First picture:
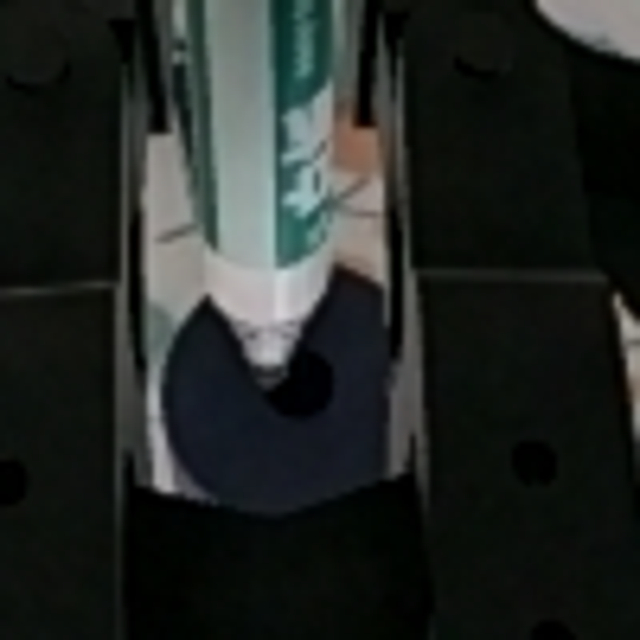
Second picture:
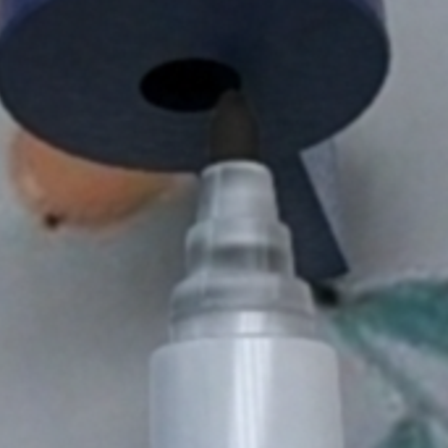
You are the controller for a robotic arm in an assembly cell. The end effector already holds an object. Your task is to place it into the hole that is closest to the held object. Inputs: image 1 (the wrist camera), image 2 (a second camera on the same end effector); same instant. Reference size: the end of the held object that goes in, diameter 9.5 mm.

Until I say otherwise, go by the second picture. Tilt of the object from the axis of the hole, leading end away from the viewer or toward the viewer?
Toward

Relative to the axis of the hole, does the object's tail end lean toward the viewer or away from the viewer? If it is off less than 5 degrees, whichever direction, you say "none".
none

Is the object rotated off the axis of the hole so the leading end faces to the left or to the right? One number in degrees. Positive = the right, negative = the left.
1.2

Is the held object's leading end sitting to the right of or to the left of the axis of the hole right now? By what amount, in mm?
Right, 4 mm

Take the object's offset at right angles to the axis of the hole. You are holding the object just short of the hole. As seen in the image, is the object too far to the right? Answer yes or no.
Yes

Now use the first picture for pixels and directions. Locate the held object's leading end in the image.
(269, 379)

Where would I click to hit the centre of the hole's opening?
(299, 383)

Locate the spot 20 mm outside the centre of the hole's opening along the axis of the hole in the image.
(295, 308)

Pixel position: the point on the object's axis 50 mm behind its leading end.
(263, 145)

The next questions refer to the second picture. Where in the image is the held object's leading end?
(232, 94)

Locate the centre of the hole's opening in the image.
(190, 86)

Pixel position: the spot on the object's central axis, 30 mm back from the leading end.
(244, 404)

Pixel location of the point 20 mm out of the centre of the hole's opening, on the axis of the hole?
(198, 278)

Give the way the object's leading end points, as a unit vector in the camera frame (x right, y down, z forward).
[-0.01, -0.92, 0.39]

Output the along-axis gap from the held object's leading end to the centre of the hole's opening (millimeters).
1 mm

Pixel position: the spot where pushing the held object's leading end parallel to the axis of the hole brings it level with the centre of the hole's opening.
(232, 85)

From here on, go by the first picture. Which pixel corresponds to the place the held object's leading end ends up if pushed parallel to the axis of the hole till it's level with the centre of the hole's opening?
(270, 382)
